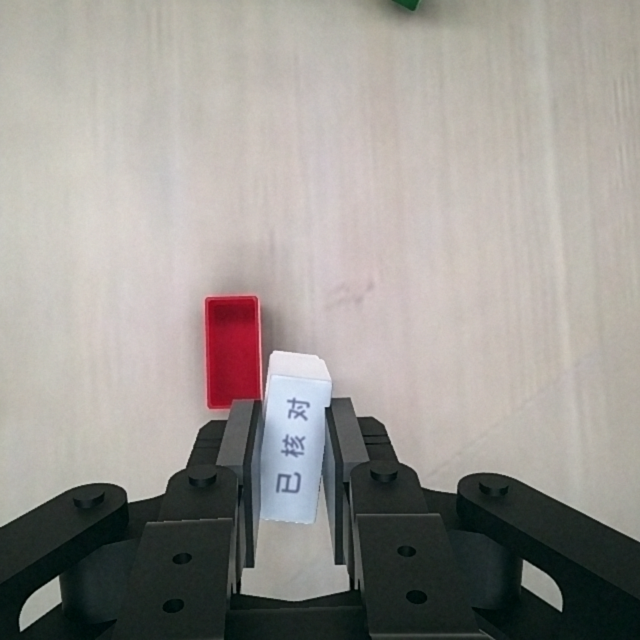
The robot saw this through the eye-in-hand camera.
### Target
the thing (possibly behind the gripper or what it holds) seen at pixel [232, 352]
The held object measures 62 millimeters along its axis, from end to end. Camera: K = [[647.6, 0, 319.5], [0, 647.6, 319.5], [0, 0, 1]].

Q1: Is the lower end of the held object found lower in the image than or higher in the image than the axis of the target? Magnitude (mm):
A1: Lower, 17.3 mm

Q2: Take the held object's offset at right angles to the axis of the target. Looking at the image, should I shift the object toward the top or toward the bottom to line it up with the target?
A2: Shift it toward the top of the image.

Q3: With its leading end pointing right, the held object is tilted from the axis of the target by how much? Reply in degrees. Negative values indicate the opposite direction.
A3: 0

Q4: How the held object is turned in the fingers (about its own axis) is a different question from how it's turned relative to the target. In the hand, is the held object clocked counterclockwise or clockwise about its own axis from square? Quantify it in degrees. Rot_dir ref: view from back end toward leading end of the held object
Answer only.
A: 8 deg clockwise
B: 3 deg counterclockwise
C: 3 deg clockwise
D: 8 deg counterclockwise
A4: A

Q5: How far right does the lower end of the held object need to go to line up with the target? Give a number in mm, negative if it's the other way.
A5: -18.6

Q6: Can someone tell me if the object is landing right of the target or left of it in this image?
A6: It's landing right of it.

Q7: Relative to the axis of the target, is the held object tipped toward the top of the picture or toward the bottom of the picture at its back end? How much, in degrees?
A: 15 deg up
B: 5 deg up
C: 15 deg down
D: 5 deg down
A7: D

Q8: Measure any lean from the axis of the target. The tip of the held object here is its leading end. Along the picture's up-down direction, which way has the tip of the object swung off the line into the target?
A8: Upward

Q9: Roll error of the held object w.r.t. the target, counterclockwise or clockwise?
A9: Clockwise

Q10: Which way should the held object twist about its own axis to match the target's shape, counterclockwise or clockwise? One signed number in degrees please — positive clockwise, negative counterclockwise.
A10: -9
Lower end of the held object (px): x=289, y=405
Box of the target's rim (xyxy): [207, 298, 258, 406]
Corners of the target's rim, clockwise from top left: x=207, y=299, x=255, y=298, x=258, y=404, x=210, y=406
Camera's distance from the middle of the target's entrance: 21.6 cm

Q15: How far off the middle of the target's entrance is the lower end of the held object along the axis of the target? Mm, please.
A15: Can't tell exactly when looking along the axis: probably 0 to 22 mm. A look from the side would help.
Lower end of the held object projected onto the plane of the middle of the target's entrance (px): x=289, y=404
